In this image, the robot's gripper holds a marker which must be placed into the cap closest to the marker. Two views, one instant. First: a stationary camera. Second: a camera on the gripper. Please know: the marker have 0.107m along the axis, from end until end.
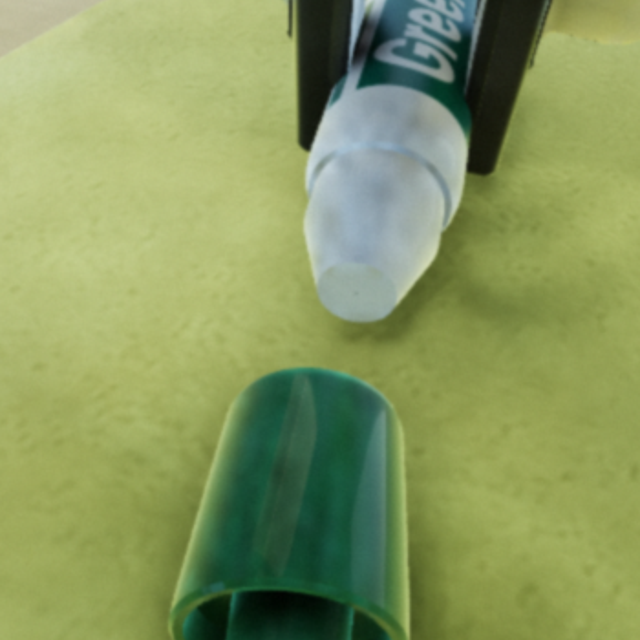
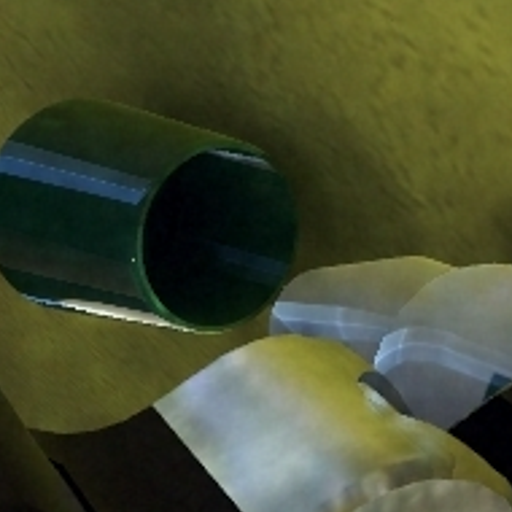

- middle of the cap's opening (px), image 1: (315, 426)
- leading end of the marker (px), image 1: (356, 293)
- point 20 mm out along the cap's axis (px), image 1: (332, 287)
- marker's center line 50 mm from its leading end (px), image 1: (411, 68)
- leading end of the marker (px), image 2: (312, 320)
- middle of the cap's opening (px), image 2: (221, 237)
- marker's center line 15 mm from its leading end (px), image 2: (444, 373)
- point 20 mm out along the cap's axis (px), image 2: (371, 273)
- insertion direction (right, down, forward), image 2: [-0.68, -0.08, 0.73]
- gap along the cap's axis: 15.1 mm
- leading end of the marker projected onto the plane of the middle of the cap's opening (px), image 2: (201, 290)
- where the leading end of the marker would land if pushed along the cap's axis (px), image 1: (346, 402)
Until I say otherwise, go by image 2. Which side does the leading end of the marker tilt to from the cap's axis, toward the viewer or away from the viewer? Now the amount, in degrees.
toward, 3°
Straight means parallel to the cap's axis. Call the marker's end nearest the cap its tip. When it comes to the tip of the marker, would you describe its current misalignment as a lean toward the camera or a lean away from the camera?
Toward
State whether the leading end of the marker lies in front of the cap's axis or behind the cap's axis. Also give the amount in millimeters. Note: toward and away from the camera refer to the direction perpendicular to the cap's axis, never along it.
in front, 0.4 mm
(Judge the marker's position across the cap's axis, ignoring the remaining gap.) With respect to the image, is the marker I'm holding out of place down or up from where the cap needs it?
down
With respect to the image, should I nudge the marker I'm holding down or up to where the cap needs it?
up
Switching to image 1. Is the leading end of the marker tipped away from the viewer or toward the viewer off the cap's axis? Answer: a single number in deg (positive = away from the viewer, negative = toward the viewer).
1
